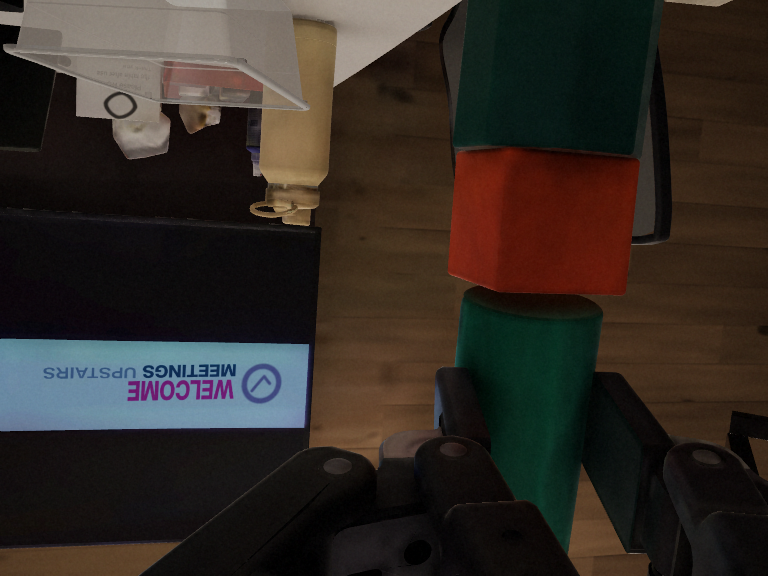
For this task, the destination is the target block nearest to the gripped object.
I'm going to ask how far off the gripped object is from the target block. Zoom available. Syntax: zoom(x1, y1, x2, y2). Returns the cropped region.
zoom(360, 160, 740, 540)
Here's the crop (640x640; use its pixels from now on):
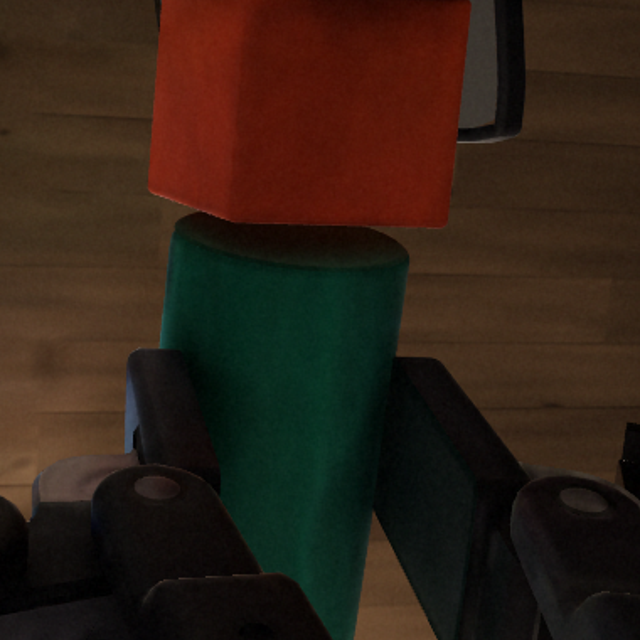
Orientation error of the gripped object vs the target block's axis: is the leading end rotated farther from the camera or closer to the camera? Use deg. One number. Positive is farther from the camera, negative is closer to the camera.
-7.1
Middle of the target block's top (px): x=288, y=211
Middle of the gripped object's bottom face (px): x=289, y=234
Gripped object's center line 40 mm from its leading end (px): x=255, y=514
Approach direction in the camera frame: [0.07, -0.99, -0.12]
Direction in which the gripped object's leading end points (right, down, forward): [0.07, -0.97, -0.25]
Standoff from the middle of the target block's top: 2.8 mm
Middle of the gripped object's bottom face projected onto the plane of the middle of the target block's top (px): x=291, y=213
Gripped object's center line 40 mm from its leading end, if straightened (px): x=262, y=529
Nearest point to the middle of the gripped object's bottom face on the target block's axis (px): x=286, y=232
